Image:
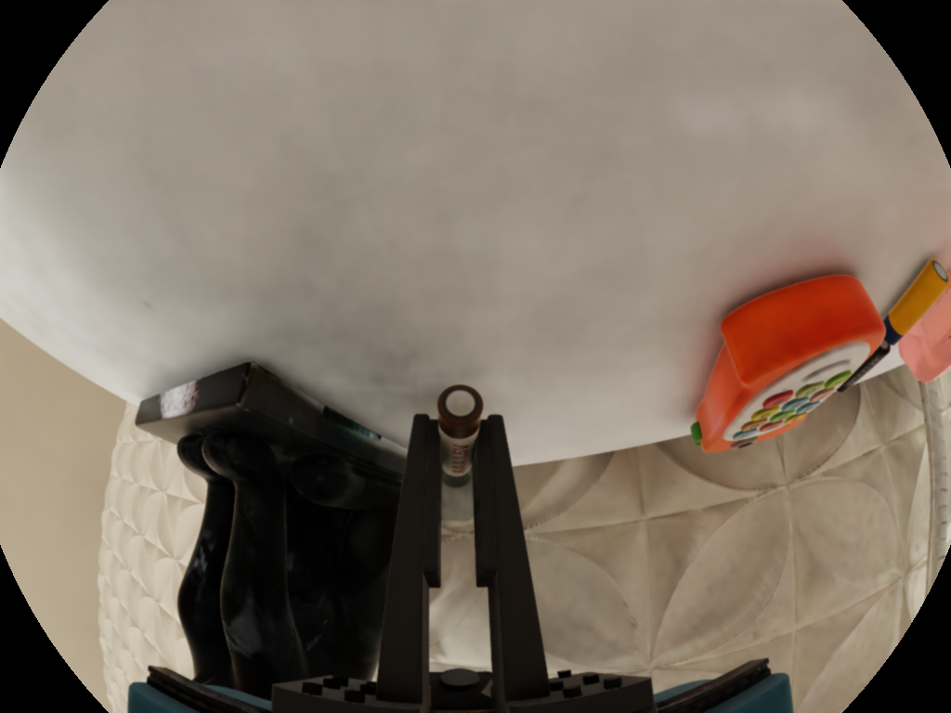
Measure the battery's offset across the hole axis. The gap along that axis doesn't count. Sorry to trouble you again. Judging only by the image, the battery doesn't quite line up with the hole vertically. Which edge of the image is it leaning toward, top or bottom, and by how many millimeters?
Top, 1.7 mm

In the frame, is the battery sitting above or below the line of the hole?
Above

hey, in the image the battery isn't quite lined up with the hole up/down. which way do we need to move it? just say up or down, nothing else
down

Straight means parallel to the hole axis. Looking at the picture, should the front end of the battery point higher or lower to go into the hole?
higher
